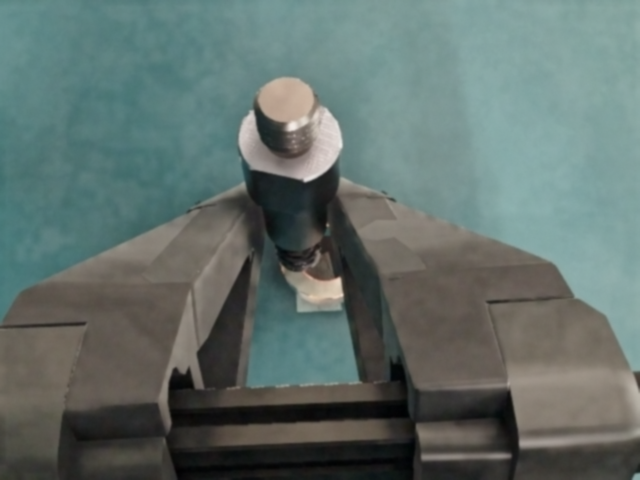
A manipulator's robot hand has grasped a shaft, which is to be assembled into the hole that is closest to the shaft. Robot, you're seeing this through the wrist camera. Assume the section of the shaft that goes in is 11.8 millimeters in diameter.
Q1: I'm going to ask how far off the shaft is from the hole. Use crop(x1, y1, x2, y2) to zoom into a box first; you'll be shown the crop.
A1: crop(250, 170, 430, 350)
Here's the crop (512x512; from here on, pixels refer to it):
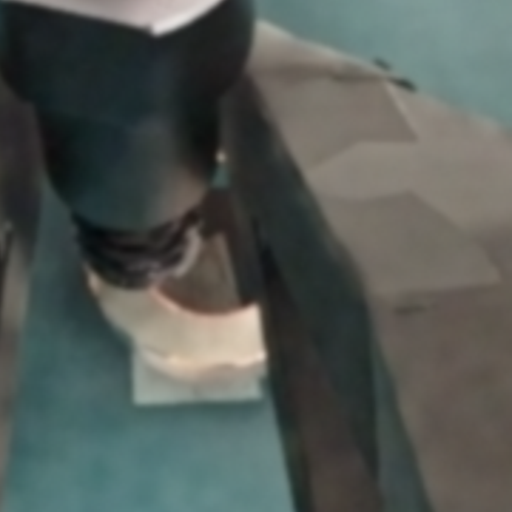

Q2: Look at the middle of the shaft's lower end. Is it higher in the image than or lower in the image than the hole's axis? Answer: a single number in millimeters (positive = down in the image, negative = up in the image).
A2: 1.1

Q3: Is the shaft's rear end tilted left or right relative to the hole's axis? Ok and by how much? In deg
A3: Right, 2°

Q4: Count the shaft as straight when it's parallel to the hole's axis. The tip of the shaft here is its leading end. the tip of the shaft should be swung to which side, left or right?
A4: right

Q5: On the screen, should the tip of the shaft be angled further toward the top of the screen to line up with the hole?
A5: Yes

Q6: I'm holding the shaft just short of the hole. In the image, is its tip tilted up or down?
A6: Down

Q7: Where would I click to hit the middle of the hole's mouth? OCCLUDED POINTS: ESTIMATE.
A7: [214, 236]

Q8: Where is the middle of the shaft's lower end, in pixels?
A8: [140, 240]

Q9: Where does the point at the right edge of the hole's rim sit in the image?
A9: [296, 235]

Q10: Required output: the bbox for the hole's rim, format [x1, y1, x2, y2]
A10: [134, 159, 295, 315]

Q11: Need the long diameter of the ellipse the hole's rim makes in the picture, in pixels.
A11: 162 px

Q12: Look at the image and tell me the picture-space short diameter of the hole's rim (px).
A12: 156 px

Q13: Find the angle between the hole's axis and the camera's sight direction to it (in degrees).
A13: 14°

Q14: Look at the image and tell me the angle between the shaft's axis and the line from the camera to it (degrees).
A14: 24°

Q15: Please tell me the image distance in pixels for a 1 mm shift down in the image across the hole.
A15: 10.2

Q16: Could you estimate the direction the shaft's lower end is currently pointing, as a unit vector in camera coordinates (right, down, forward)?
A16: [0.00, 0.42, 0.91]

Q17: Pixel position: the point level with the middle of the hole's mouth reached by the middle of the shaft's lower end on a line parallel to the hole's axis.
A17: [142, 248]

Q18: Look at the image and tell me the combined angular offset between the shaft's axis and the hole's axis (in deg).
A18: 10°
